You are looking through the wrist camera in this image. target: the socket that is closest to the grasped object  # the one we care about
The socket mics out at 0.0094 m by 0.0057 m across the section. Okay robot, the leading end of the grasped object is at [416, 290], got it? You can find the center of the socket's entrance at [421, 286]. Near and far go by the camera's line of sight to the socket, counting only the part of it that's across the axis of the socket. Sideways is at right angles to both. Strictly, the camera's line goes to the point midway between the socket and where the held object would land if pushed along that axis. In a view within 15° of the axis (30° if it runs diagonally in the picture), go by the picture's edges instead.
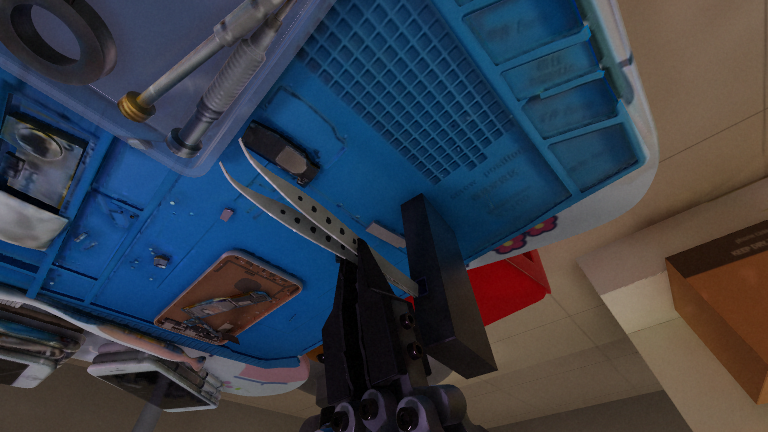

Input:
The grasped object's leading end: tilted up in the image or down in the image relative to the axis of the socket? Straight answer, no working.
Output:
Up

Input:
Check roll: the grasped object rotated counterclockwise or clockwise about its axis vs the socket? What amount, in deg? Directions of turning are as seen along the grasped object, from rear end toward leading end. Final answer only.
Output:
Clockwise, 7°

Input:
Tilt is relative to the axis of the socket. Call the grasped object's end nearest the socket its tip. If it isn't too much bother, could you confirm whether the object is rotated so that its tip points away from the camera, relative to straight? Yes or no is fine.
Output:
No

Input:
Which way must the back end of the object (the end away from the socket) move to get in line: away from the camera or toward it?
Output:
Toward it

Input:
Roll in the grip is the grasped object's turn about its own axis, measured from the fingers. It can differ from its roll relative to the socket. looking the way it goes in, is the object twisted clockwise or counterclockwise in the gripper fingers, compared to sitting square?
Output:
clockwise

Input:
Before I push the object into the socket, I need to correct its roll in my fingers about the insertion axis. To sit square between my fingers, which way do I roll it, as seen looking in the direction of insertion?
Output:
Counterclockwise

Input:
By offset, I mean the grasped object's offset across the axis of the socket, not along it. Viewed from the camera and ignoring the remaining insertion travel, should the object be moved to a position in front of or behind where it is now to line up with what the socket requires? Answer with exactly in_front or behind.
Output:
behind
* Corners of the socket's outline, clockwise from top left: [416, 281], [424, 277], [427, 292], [418, 296]
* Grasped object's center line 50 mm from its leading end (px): [347, 244]
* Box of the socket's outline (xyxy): [416, 277, 427, 296]
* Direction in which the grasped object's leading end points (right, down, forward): [0.67, 0.55, 0.50]
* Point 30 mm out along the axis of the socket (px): [389, 259]
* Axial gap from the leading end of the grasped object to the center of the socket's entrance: 3 mm
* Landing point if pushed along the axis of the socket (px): [419, 293]
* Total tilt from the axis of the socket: 6°
